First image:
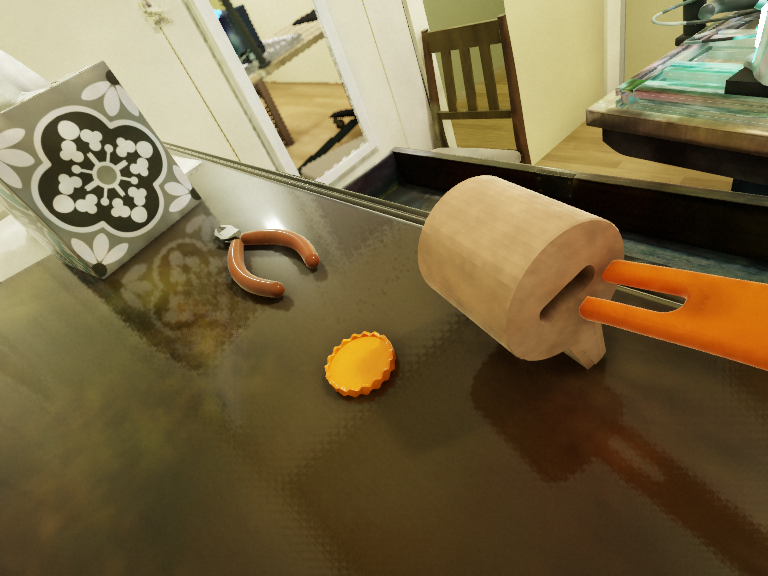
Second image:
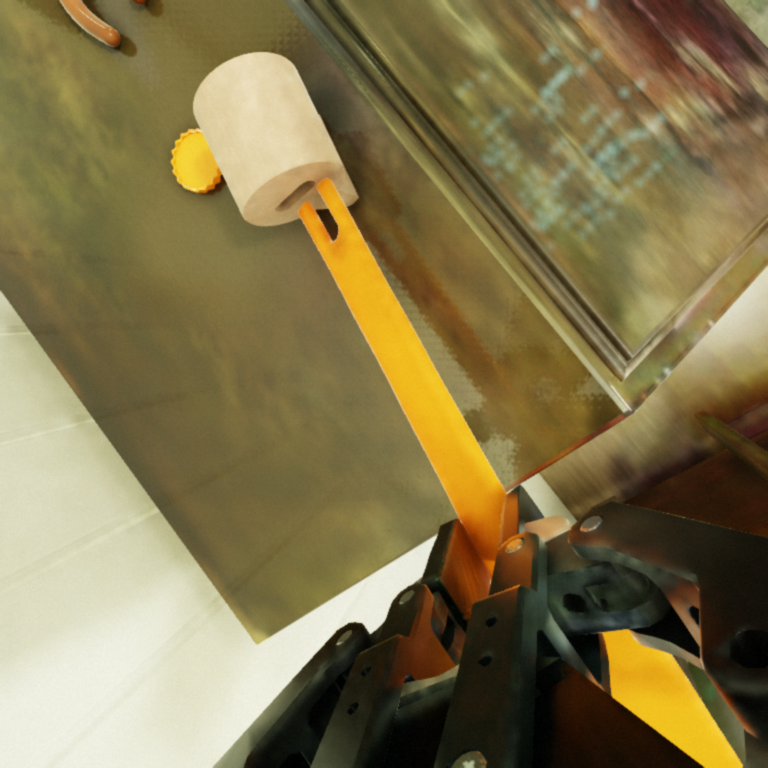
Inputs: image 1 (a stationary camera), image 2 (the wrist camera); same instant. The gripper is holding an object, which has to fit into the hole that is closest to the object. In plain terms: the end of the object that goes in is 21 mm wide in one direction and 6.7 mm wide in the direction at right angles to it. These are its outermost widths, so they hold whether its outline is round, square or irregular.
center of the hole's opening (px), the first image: (567, 295)
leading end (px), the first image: (596, 288)
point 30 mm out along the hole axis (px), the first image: (663, 351)
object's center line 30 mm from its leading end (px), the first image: (709, 312)
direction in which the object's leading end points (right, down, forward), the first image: [-0.48, -0.19, 0.86]
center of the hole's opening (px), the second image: (295, 196)
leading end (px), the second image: (313, 194)
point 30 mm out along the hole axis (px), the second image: (325, 260)
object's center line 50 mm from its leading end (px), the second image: (366, 289)
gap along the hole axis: 4 mm
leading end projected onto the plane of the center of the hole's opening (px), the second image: (309, 187)
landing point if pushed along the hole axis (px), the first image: (586, 282)
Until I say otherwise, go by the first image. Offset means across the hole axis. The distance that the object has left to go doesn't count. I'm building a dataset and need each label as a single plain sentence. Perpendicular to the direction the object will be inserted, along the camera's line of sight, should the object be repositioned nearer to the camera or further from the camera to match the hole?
It should be repositioned nearer to the camera.
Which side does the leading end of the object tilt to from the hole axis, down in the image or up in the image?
down
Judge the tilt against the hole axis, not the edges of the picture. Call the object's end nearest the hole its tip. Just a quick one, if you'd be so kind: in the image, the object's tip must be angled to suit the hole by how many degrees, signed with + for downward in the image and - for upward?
-14°
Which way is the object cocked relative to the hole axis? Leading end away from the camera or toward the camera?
away
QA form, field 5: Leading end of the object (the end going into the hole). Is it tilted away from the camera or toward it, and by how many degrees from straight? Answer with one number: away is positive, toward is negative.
7°
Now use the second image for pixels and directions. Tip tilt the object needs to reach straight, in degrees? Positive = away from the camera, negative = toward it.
-15°
